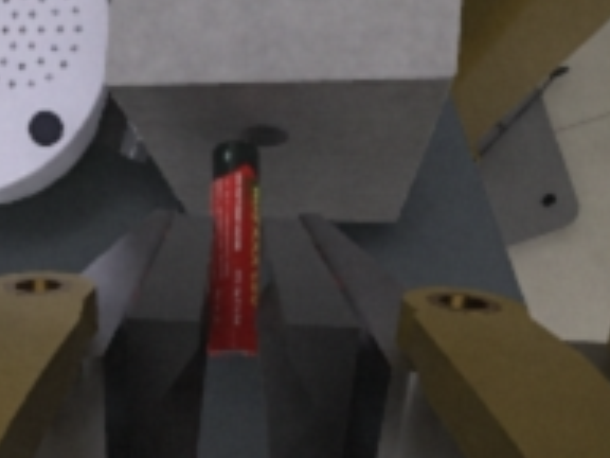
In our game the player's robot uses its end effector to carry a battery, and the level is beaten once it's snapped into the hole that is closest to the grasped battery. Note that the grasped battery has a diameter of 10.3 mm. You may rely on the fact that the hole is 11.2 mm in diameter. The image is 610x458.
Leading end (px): (235,146)
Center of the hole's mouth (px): (263,136)
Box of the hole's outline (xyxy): [238, 125, 289, 147]
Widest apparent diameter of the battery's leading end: 49 px
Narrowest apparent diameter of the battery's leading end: 24 px
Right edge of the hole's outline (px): (288,137)
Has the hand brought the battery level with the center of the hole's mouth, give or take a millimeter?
No
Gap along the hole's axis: 5.8 mm
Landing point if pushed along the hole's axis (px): (237,119)
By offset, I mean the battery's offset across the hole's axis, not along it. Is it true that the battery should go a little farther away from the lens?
Yes
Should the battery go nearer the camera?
No
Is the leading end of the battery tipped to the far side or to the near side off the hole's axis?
Far side
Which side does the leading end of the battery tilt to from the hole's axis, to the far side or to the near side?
Far side
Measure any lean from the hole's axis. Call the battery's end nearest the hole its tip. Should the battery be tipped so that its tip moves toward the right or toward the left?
Its tip should move toward the right.
